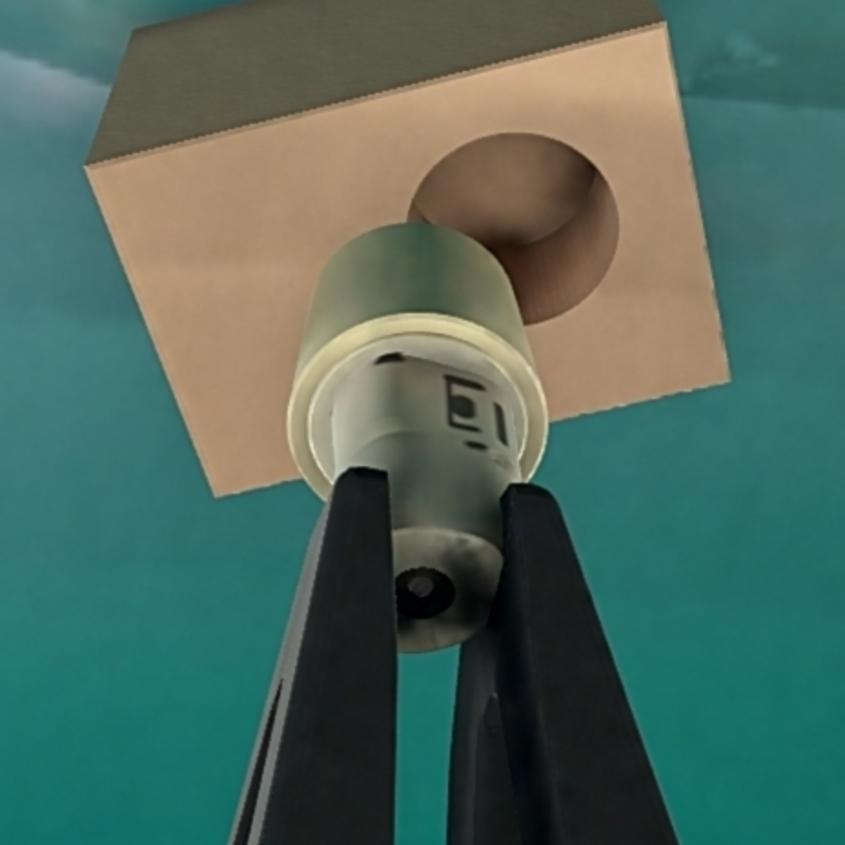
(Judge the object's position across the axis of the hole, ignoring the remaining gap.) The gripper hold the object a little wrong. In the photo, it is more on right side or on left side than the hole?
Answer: Left side
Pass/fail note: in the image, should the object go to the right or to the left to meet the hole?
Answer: To the right
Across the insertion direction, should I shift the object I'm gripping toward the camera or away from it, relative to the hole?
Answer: I should shift it away from the camera.
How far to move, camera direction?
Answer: 6 mm away from the camera.
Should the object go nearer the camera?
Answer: No
